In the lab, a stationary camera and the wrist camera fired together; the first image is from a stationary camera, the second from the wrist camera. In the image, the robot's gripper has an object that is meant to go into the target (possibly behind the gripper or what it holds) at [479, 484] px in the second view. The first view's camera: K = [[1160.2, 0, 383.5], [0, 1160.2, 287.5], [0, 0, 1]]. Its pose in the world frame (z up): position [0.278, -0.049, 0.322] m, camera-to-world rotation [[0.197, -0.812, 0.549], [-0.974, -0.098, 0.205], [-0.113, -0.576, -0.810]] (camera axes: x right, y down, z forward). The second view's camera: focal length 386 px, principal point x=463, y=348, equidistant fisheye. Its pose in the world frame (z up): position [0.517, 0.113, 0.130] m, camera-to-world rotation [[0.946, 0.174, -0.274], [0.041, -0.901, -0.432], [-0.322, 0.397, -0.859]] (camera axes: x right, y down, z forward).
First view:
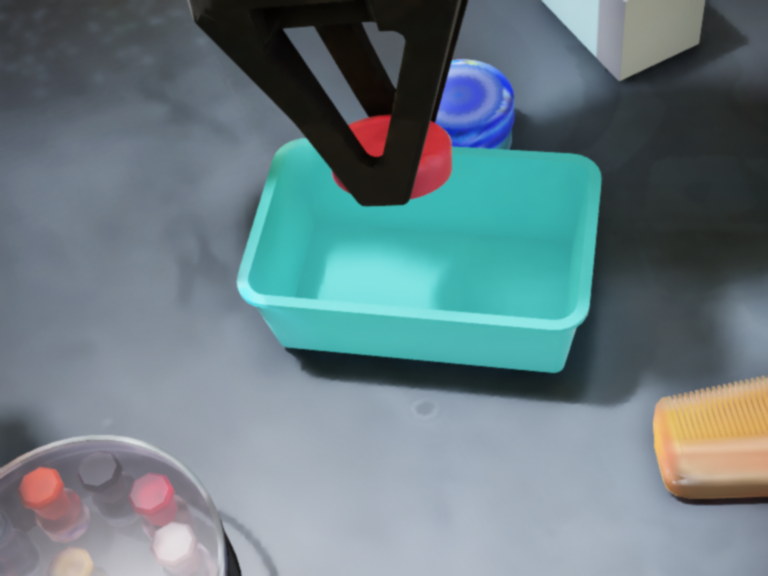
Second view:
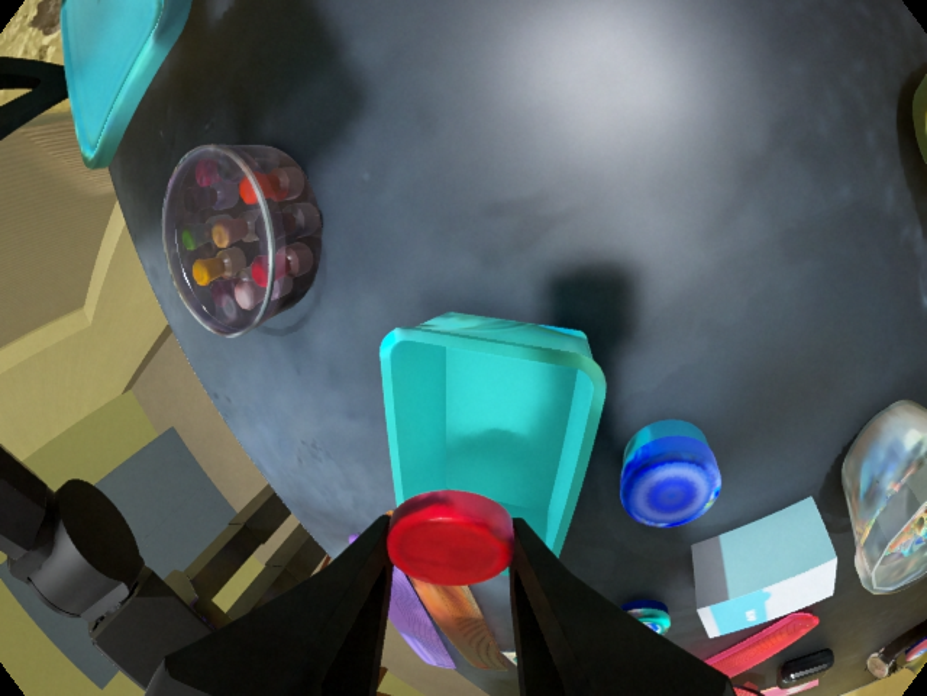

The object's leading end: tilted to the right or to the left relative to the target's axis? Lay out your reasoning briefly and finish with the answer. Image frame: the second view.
Leading end at x=451, y=529
10 mm back along its center line: x=450, y=558
If it were straight, that would be at x=438, y=555
The difference has a component of 11.6 px to the right
At about 3.71 px/mm, that's 11.6 / 3.71 = 3.1 mm
Its back end leans asin(3.1 / 10) = 18° that way, so its leading end points to the left
Answer: Left
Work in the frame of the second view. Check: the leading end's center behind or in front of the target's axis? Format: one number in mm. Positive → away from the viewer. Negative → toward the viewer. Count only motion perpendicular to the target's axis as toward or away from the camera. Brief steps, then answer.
The second view: leading end at x=451, y=529, target at x=479, y=484
The first view: leading end at x=391, y=170, target at x=421, y=227
Let g be the gap along the axis, d the offset away from the second view's camera, and s the offset to the right in the second view
s ≈ -1.9 mm
In the second view it looks 15.4 mm out along the axis: 0.73 g + 0.68 d + 0.01 s = 15.4
In the first view it looks 17.7 mm out along the axis: 0.62 g - 0.39 d + 0.68 s = 17.7
Solving: g = 26.8 mm, d = -6.1 mm
Answer: -6.1
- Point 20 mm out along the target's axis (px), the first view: x=415, y=185
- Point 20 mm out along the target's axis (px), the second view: x=460, y=526
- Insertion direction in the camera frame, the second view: [0.32, -0.40, 0.86]
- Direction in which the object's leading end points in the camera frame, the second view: [0.00, -0.44, 0.90]
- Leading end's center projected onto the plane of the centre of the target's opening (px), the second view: x=478, y=471
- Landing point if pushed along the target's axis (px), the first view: x=401, y=226
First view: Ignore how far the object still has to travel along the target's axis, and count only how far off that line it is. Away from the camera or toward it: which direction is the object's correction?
Toward the camera.
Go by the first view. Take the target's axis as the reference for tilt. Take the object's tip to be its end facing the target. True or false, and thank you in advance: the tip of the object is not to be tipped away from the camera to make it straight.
False
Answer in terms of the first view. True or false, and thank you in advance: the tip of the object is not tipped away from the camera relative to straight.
True
